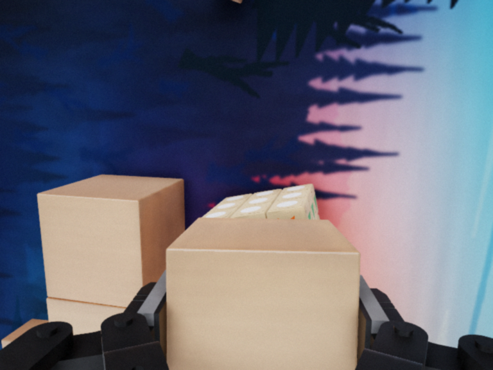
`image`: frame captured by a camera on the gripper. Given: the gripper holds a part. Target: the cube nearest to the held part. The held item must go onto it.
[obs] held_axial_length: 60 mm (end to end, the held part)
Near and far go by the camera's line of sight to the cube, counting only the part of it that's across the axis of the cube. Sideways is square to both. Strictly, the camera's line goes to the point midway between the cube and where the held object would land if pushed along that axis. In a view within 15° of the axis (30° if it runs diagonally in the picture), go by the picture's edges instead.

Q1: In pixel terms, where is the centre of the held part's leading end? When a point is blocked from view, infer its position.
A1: (262, 282)

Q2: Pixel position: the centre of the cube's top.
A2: (258, 270)

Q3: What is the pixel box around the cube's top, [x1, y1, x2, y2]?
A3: [192, 206, 326, 326]

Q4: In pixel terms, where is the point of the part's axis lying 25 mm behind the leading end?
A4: (261, 302)

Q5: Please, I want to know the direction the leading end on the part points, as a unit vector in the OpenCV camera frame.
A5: [0.05, -0.08, 1.00]

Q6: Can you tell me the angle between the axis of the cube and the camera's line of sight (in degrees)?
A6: 26

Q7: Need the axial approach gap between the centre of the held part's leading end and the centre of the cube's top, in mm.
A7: 11

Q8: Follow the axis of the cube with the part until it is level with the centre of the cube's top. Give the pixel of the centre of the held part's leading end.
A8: (266, 273)

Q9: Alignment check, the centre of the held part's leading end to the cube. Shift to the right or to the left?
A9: Left

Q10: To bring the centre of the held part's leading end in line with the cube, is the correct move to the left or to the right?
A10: Left

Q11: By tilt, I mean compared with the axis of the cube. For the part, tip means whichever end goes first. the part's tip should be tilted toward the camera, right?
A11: yes

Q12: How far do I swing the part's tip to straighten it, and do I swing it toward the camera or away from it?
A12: 11°, toward the camera

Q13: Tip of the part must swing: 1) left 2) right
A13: 2

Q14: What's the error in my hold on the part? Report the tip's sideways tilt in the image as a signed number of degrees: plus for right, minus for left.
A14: -7°

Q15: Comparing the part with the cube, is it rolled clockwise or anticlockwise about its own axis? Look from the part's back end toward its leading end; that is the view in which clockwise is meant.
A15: Clockwise

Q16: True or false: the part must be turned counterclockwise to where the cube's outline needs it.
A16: True
